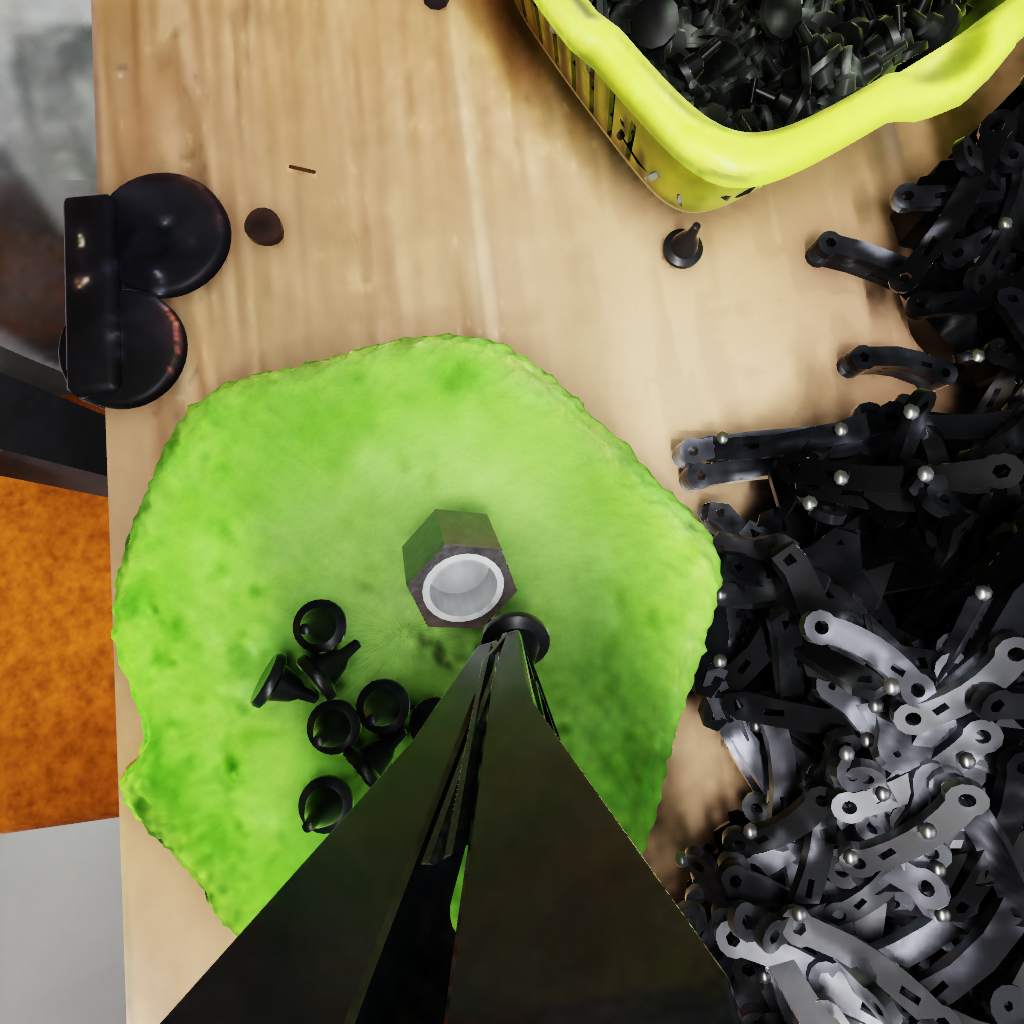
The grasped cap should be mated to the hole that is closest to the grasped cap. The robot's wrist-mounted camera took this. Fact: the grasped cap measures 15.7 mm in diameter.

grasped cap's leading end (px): (515, 635)
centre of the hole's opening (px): (463, 588)
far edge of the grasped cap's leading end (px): (522, 660)
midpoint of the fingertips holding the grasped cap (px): (514, 667)
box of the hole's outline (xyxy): [429, 559, 497, 616]
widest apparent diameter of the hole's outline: 69 px
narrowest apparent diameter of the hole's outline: 55 px
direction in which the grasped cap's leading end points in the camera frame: [-0.05, -0.47, 0.88]
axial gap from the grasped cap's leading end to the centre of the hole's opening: 17.2 mm
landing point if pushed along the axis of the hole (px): (499, 592)

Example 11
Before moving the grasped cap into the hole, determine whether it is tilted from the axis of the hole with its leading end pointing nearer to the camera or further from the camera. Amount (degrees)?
further, 3°

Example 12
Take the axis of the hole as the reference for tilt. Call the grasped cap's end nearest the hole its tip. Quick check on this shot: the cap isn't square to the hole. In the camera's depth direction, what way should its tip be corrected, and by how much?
Toward the camera, 3°

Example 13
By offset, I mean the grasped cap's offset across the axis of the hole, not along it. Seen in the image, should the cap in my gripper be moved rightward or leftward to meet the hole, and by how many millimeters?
Leftward, 8.4 mm

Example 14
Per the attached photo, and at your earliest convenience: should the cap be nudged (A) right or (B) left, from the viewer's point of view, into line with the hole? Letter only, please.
B

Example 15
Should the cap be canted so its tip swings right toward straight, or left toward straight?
Left

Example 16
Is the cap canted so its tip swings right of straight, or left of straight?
Right

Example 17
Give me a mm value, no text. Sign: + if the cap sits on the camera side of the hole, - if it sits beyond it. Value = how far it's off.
-4.8

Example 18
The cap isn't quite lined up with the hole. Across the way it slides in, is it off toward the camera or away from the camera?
away
